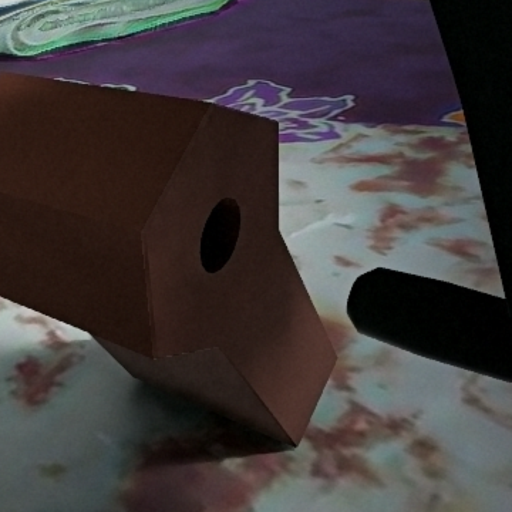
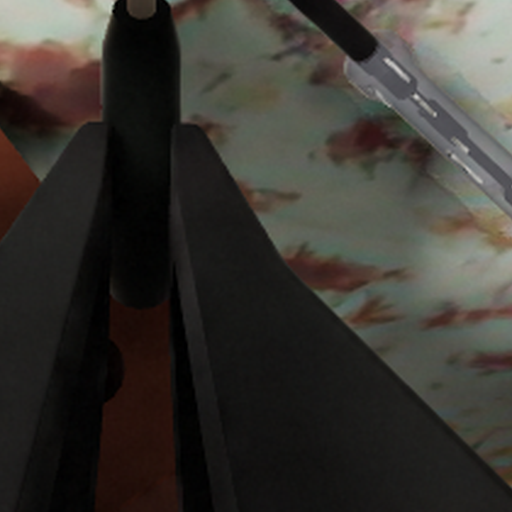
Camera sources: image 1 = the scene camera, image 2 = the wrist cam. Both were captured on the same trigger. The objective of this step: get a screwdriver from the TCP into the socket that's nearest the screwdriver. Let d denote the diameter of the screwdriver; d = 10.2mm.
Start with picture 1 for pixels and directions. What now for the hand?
Shift the screwdriver 3.4 mm up in the image and 8.0 mm away from the camera. Then push it straight in.
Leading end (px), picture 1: [355, 295]
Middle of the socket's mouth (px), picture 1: [220, 235]
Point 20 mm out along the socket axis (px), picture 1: [342, 268]
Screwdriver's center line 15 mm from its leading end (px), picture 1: [477, 332]
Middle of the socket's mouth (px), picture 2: [82, 368]
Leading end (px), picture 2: [141, 286]
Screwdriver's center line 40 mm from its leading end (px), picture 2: [141, 73]
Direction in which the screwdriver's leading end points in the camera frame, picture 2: [0.01, 0.73, 0.68]
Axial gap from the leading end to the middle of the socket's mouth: 25.2 mm
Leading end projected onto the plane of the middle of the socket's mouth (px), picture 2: [138, 379]
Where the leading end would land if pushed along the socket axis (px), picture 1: [193, 249]

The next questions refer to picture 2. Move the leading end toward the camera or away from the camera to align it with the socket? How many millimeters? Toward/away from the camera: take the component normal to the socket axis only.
Away, 1.8 mm
